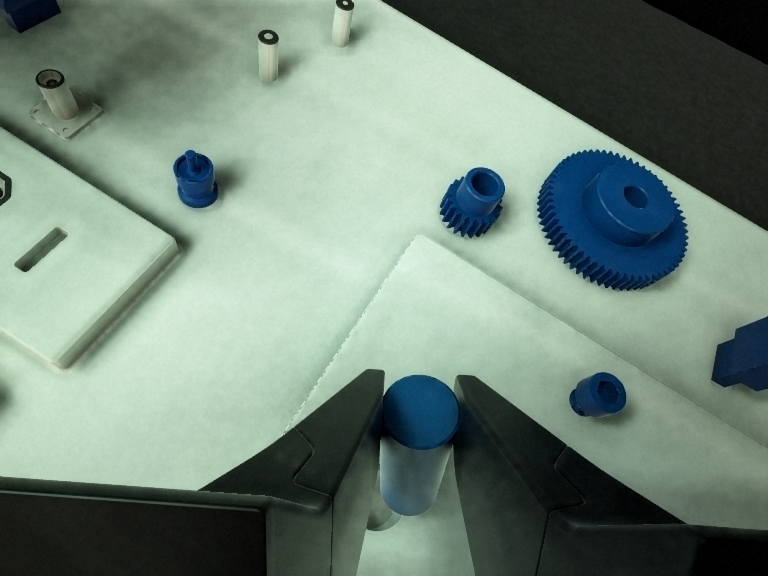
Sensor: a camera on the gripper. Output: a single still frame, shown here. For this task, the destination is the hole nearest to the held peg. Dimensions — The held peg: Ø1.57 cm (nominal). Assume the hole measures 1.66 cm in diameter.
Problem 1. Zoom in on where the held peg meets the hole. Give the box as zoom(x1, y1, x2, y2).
zoom(300, 310, 560, 570)
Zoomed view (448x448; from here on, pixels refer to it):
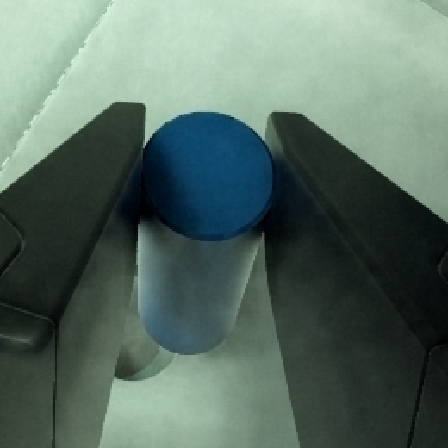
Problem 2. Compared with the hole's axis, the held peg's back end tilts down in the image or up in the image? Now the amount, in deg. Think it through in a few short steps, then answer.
Leading end at [187, 302]
30 mm back along its center line: [198, 233]
If it were straight, that would be at [245, 290]
The difference has a component of 57.7 px up in the image
At about 8.17 px/mm, that's 57.7 / 8.17 = 7.1 mm
Its back end leans asin(7.1 / 30) = 14° that way, so its leading end points down in the image
Final answer: up, 14 degrees
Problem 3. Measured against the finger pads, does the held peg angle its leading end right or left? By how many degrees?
right, 1 degree
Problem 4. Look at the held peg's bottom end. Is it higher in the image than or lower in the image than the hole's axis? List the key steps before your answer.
Leading end at [187, 302], hole at [133, 321]
Gap along the axis ≈ 3.0 mm
Pushed straight in, it lands at [182, 303]
Its miss has a component of 17.8 px up in the image
Scale that way ≈ 6.74 px/mm
Offset = 17.8 / 6.74 = 2.6 mm
Final answer: higher
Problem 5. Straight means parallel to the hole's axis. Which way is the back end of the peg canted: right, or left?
It's canted left.
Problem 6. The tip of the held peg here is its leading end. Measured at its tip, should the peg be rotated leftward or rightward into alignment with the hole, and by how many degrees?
Leftward, 11°
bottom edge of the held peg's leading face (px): [188, 355]
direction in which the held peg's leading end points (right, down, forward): [-0.01, 0.62, 0.79]
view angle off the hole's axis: 11 degrees
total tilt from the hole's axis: 18 degrees
